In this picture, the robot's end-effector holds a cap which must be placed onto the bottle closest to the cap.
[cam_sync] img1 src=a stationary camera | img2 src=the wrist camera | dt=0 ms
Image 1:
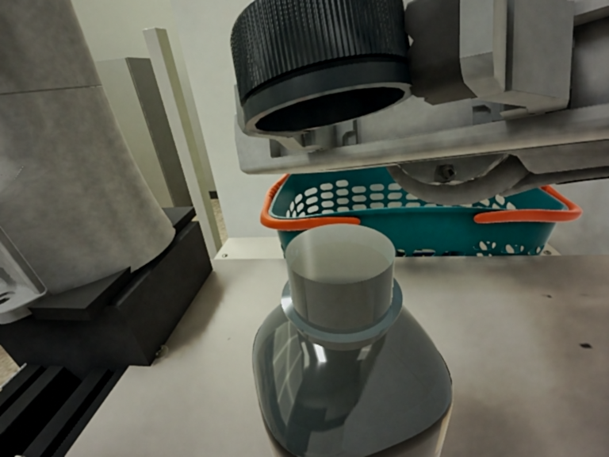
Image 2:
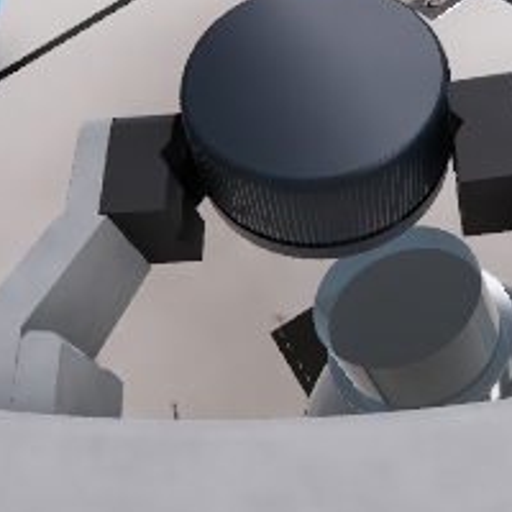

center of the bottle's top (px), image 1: [338, 249]
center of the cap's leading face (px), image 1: [327, 114]
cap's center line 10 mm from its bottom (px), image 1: [320, 69]
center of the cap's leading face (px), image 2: [324, 149]
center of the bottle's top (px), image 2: [395, 293]
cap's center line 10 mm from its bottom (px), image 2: [318, 110]
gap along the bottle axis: 38.6 mm
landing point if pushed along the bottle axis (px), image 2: [396, 285]
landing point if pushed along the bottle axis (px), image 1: [334, 251]

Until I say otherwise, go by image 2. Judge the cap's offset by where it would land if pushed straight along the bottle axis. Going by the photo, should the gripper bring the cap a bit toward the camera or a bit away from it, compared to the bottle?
A bit toward the camera, 1.6 mm.

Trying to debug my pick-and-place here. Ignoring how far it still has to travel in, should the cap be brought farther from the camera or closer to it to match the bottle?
Closer

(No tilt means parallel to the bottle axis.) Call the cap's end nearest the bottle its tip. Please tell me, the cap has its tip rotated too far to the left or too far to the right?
Too far to the left.

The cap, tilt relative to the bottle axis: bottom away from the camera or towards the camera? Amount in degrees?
away, 15 degrees

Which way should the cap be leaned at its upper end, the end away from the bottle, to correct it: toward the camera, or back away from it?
Back away from it

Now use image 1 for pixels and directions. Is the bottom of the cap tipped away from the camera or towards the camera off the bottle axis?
towards
